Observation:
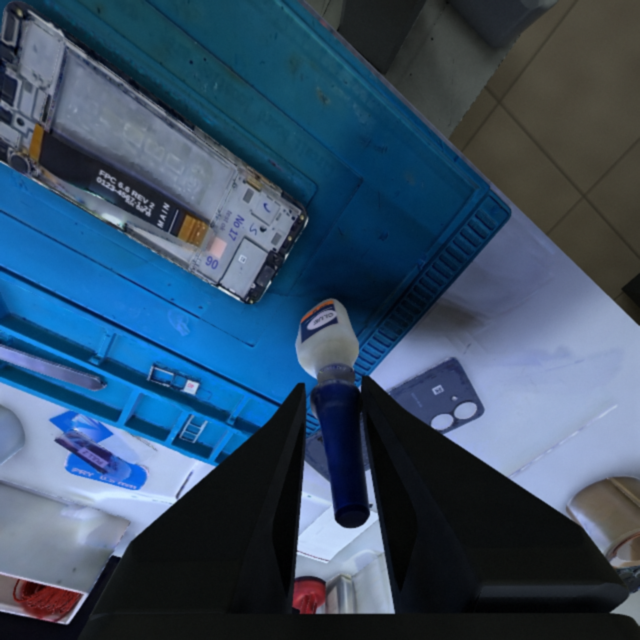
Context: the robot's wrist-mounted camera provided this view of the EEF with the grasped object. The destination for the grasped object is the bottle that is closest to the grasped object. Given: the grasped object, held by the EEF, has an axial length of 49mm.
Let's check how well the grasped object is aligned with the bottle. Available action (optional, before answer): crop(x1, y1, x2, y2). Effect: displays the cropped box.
crop(210, 310, 460, 560)
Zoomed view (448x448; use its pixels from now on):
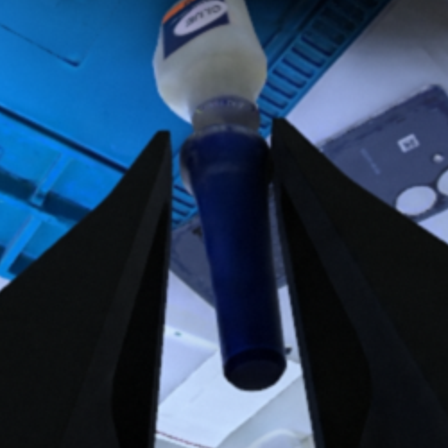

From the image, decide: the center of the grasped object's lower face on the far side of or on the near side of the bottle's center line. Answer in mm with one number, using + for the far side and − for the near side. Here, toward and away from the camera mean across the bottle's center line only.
4.6

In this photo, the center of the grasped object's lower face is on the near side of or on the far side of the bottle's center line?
far side

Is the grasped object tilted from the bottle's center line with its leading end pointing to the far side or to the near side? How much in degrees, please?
0 degrees

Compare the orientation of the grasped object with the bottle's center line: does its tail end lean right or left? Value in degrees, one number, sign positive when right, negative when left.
1
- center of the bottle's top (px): [226, 122]
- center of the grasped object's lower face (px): [224, 156]
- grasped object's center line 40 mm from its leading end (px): [249, 320]
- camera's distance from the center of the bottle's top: 12.0 cm
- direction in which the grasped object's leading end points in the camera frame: [-0.05, -0.40, 0.91]
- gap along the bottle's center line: 7.2 mm
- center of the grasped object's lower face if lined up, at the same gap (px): [228, 140]
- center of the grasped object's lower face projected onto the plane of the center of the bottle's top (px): [222, 138]
